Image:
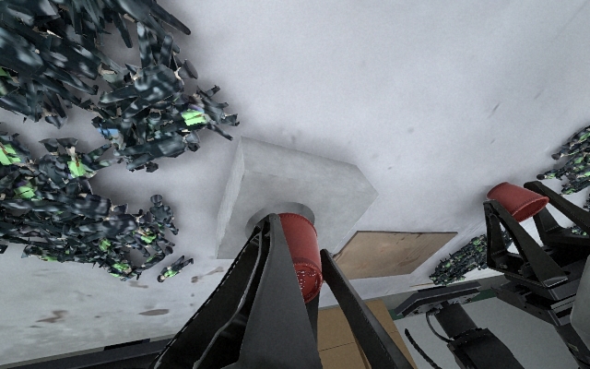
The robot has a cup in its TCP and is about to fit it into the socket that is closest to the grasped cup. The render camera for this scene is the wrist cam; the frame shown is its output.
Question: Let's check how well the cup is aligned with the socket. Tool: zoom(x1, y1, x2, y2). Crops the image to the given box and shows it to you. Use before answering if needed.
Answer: zoom(210, 160, 340, 290)
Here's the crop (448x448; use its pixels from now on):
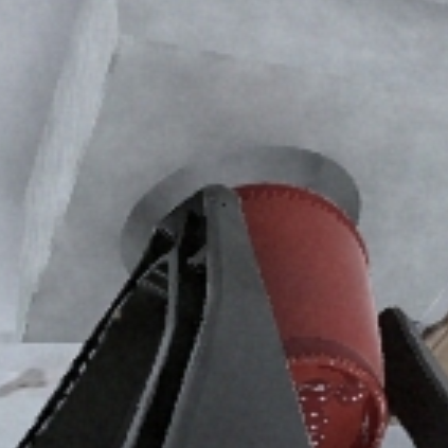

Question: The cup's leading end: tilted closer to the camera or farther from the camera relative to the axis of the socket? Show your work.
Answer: If it were straight, the cup would be seen about 57° from end-on
It's seen about 37° from end-on
Its tail end leans 57 - 37 = 20° closer to the camera, so its leading end points farther from the camera
Answer: Farther

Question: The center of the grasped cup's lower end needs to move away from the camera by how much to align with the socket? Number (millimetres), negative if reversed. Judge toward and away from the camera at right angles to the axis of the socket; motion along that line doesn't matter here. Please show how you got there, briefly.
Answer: Leading end at [254, 286], socket at [244, 233]
Gap along the axis ≈ 10.5 mm
Pushed straight in, it lands at [242, 236]
Its miss has a component of 2.3 px farther from the camera
Scale that way ≈ 3.5 px/mm
Offset = 2.3 / 3.5 = 0.7 mm
Answer: -0.7

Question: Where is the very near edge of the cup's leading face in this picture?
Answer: [229, 186]

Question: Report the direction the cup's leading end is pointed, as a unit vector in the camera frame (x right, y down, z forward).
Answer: [-0.21, -0.34, 0.92]

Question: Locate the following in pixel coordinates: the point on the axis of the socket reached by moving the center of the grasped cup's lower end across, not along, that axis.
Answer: [256, 283]
